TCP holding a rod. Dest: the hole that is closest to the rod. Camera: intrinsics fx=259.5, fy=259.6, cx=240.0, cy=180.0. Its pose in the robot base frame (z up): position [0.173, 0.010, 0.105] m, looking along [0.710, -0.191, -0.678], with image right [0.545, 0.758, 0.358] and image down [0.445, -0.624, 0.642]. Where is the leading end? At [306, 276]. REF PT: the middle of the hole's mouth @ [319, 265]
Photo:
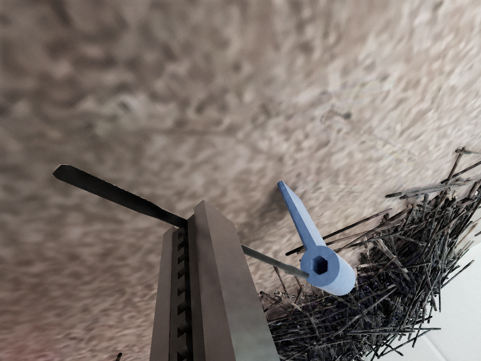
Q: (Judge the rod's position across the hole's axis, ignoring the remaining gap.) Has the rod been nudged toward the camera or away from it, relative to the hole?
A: Away from it
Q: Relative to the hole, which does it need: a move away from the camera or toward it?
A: toward
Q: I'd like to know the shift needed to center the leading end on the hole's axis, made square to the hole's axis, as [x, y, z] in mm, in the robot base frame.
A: [0.0, 7.9, -1.9]
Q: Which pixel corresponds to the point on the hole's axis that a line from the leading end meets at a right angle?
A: [317, 264]
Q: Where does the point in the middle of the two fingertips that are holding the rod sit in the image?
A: [199, 230]
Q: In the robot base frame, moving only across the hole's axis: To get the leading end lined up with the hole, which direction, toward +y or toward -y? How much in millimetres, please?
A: 7.9 mm +y
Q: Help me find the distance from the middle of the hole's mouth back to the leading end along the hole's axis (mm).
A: 2.3
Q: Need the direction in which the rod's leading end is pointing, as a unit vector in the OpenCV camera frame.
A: [0.55, 0.42, 0.72]
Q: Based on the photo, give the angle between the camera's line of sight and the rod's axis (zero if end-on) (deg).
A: 22
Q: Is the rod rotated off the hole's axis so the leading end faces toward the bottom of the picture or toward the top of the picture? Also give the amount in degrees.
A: 1° up
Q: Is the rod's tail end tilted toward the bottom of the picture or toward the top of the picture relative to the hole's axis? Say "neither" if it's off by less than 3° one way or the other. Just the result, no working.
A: neither
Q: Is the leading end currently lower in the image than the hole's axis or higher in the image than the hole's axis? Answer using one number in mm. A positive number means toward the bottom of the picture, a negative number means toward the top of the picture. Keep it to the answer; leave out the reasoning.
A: 7.8
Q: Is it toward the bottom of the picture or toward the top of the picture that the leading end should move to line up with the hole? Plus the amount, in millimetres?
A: 7.8 mm up
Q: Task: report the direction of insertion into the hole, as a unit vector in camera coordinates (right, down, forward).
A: [0.55, 0.45, 0.71]
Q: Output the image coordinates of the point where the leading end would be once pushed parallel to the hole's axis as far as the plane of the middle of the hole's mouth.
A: [308, 277]
